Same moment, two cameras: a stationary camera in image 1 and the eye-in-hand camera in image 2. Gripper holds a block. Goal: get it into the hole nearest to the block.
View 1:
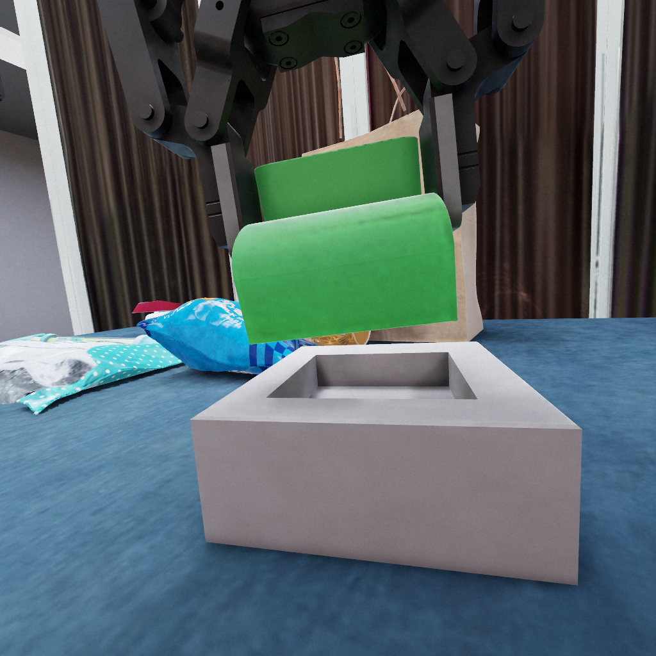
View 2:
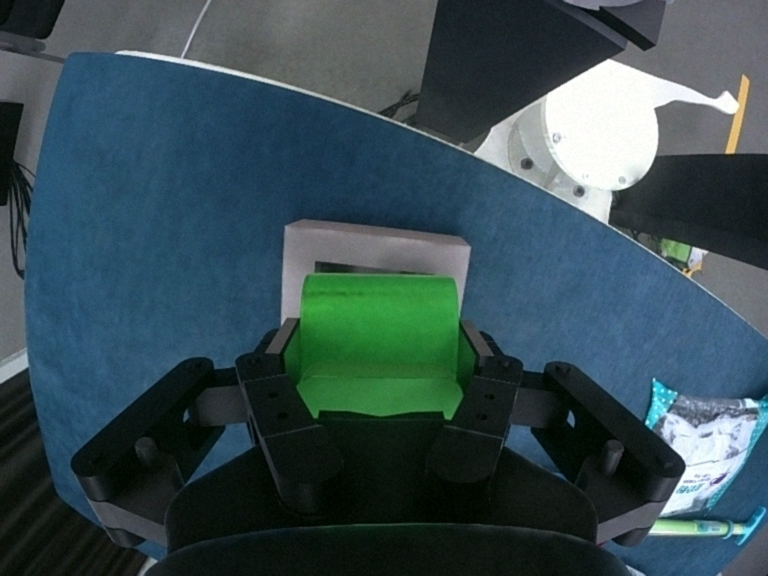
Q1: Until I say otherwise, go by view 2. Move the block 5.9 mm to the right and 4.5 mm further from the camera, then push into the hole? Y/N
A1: No. That move goes the wrong way. Tilt the block's back end 11.3° further from the camera, pivoting on its leading end. Roll it 5.2° clockwise, as seen from its back end. Shift the block 5.9 mm to the left and 4.5 mm further from the camera. Then slide it straight in.
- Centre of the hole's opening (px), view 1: (373, 370)
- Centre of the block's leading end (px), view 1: (352, 306)
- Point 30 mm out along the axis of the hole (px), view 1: (369, 296)
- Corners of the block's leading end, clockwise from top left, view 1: (291, 298), (422, 280), (458, 321), (249, 345)
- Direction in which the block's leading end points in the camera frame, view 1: [0.16, 0.94, 0.30]
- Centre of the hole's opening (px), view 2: (369, 324)
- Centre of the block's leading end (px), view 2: (378, 338)
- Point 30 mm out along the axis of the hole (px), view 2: (364, 347)
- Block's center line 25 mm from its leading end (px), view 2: (378, 351)
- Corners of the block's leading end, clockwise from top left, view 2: (314, 272), (444, 275), (438, 398), (315, 396)
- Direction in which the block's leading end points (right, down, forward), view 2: [-0.02, -0.08, 1.00]
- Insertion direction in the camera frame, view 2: [0.05, -0.27, 0.96]
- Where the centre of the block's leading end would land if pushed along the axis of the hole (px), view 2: (381, 319)
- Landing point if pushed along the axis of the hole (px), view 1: (356, 373)

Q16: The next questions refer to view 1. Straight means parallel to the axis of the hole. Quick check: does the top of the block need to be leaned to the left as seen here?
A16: No.

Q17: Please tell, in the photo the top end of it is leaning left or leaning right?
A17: left
